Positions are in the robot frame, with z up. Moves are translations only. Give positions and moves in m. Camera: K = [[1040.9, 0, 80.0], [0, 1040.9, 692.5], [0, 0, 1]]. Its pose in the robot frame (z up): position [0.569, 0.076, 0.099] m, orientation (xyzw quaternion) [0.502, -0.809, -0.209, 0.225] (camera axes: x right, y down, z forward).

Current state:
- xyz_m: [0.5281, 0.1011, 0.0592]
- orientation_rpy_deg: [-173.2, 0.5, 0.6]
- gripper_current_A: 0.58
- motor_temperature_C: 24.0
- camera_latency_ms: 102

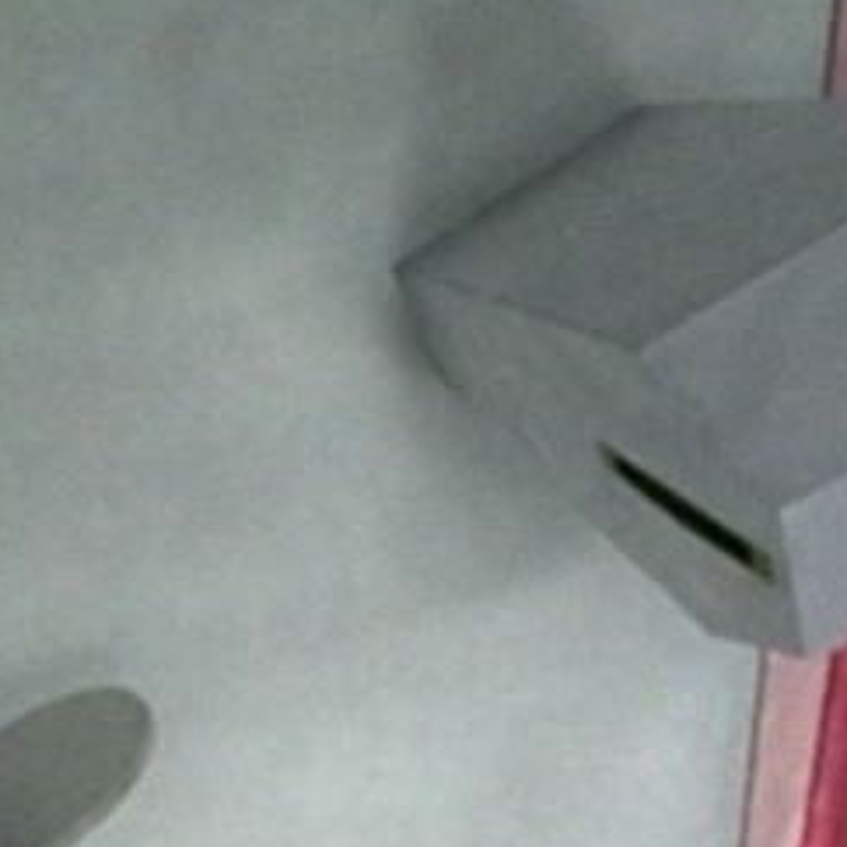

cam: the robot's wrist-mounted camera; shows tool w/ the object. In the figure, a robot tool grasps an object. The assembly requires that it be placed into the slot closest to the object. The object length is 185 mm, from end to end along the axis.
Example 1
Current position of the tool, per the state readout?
[0.5281, 0.1011, 0.0592]
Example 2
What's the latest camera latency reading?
102 ms
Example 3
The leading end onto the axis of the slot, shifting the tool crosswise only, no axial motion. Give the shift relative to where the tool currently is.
[-0.0082, -0.0012, 0.0001]
